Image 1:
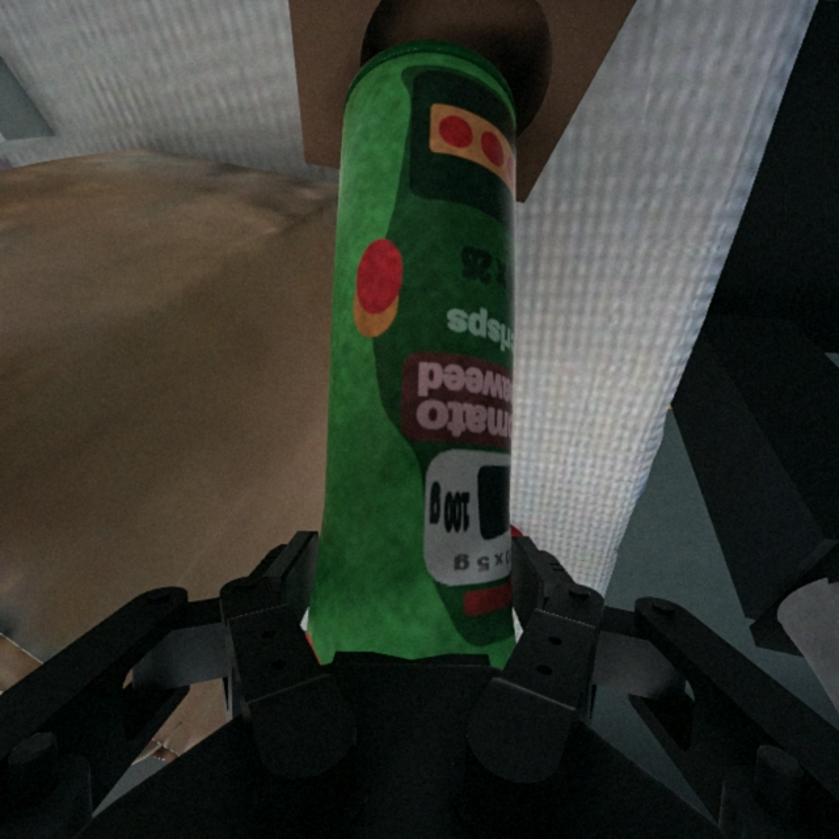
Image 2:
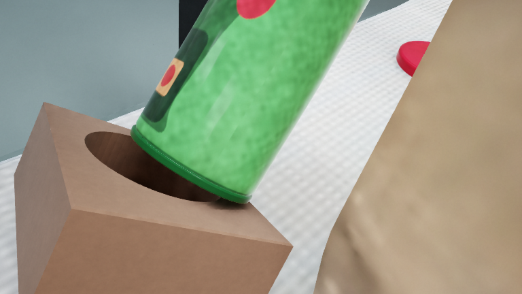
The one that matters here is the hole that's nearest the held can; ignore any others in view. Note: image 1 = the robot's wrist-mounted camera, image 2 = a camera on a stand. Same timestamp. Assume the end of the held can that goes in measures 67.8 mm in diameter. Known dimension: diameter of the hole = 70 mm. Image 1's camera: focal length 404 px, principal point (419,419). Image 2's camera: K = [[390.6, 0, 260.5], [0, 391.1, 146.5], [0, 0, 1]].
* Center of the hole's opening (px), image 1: (454,83)
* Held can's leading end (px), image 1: (429,126)
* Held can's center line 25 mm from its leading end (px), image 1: (427,183)
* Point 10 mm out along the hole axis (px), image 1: (453,103)
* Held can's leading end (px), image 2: (191,166)
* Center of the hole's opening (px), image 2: (157,164)
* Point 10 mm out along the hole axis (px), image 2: (166,146)
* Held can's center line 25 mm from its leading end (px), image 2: (217,123)
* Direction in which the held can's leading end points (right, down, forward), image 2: [-0.53, 0.85, 0.03]
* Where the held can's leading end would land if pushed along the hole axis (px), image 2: (186,176)
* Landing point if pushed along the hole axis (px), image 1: (430,115)

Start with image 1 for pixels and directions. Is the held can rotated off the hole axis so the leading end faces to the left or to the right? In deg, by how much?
0°

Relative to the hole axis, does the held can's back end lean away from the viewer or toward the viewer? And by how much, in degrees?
Away, 8°

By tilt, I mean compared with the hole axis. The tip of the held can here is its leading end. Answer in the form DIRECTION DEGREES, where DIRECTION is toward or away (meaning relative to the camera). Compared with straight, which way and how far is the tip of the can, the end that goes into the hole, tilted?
toward 8

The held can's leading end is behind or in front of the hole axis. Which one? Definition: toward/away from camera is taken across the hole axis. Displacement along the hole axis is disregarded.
Behind

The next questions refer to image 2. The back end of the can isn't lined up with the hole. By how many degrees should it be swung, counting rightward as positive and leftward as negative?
-6°
